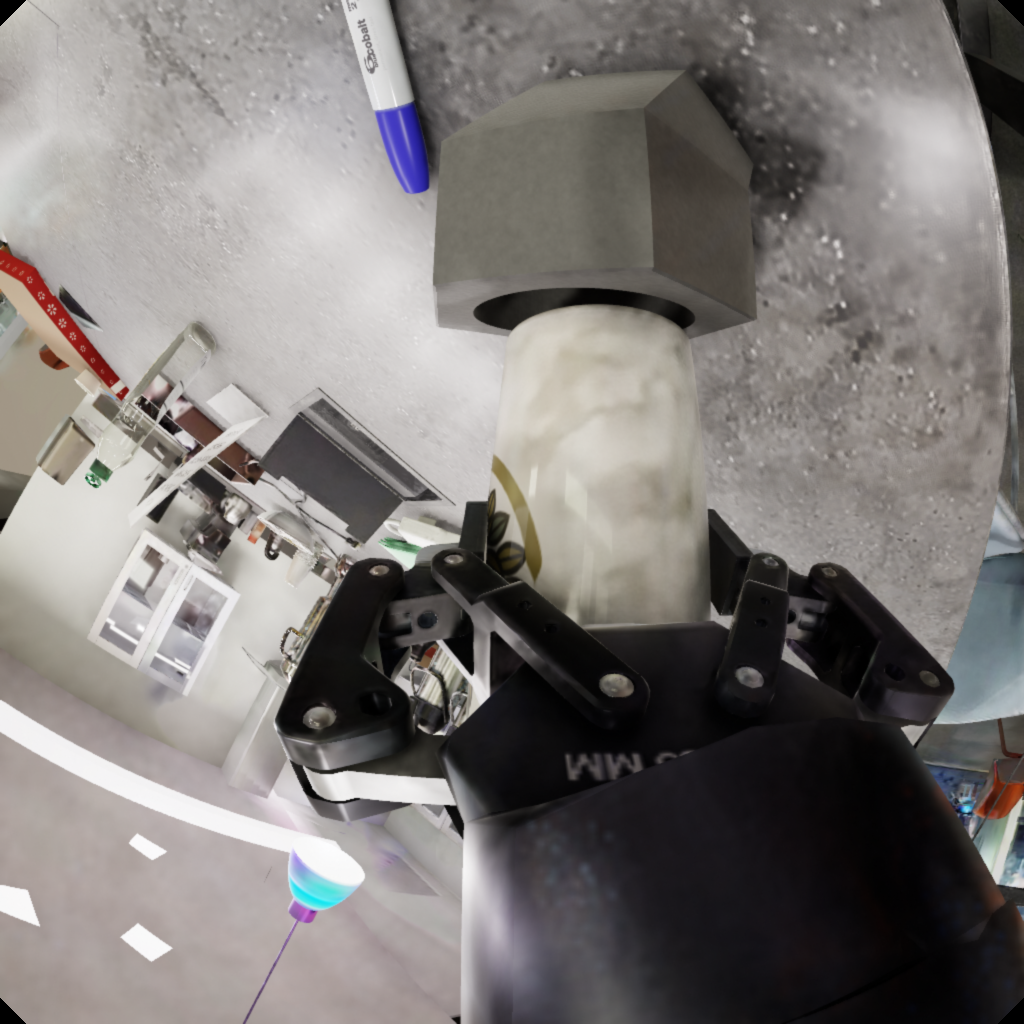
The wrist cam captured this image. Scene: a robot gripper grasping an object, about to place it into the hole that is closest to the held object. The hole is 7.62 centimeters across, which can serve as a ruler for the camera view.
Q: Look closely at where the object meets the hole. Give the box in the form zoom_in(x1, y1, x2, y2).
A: zoom_in(360, 180, 810, 630)
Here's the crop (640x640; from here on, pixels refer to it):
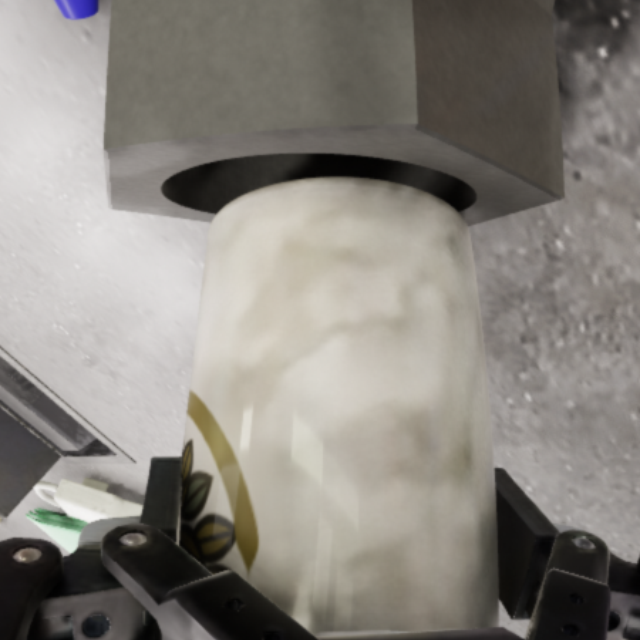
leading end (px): (338, 228)
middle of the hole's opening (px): (318, 195)
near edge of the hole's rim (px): (316, 153)
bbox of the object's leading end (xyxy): [211, 172, 465, 269]
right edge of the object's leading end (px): (463, 233)
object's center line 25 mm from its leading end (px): (339, 323)
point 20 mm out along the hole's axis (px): (317, 276)
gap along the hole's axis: 6.9 mm
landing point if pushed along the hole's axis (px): (339, 202)

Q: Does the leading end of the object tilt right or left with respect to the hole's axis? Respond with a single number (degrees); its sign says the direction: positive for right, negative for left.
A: -1.2

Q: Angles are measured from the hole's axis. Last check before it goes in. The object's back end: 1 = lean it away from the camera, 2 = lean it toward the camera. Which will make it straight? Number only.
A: 1

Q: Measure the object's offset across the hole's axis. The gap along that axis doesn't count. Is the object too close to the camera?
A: No.

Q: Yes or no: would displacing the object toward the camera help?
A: Yes
